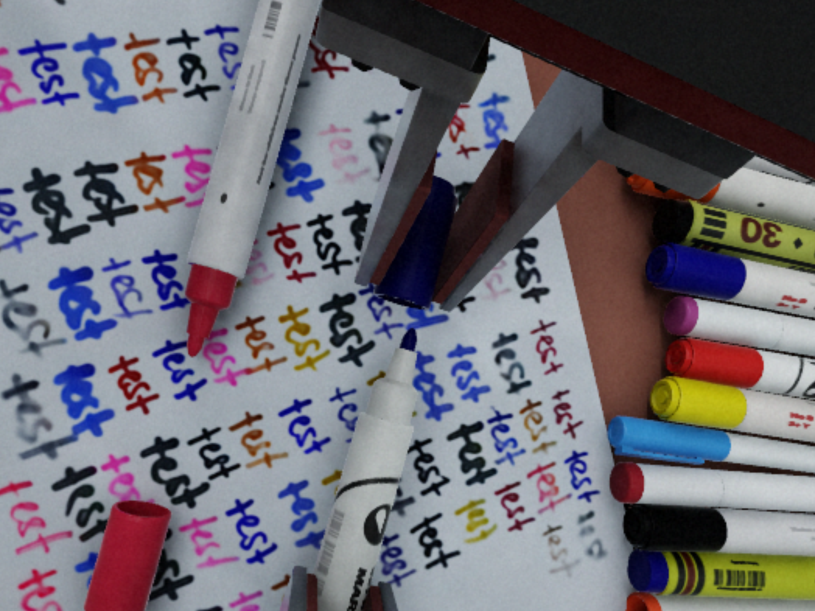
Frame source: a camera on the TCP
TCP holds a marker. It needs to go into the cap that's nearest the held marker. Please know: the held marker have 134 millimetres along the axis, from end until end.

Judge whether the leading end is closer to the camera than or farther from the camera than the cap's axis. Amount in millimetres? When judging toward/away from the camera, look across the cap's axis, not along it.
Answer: Can't tell exactly from this view: somewhere between 10.0 mm closer and 6.0 mm farther. A closer look or another angle would help.
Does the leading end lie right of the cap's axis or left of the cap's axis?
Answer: Right
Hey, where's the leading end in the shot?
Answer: (413, 327)
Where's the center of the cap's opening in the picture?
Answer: (401, 302)
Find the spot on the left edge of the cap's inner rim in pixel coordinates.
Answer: (377, 295)
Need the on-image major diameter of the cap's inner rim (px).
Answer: 49 px
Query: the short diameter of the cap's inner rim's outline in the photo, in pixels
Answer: 6 px
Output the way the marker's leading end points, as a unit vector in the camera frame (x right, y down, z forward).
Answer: [0.27, -0.96, 0.05]
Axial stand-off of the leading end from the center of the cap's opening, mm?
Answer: 5.8 mm
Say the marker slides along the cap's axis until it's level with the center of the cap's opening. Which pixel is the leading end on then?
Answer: (418, 307)
